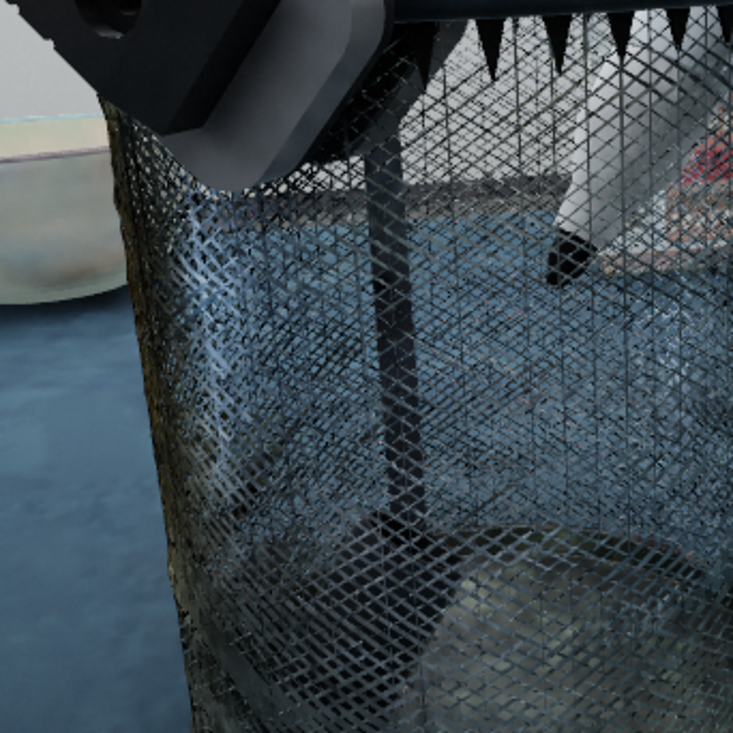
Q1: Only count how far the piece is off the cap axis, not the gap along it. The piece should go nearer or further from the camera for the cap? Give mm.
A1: Further, 12.6 mm.
